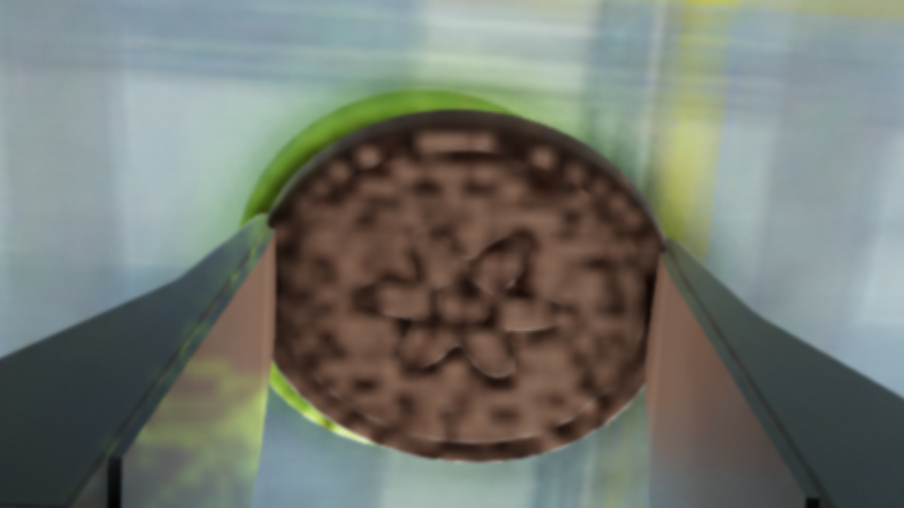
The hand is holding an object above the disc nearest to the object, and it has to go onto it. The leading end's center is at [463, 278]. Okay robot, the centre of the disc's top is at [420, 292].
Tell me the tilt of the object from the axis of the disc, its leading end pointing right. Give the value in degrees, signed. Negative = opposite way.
1
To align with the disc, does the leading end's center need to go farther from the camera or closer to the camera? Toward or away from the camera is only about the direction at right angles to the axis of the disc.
farther
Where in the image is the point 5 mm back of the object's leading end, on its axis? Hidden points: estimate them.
[462, 301]
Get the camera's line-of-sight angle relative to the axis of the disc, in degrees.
31 degrees
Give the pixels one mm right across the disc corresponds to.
8.5
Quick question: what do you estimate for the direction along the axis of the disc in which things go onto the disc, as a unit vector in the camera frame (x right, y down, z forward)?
[0.02, -0.45, 0.89]
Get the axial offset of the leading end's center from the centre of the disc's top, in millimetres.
1.5 mm
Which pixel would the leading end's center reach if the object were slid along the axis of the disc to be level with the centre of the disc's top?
[464, 272]
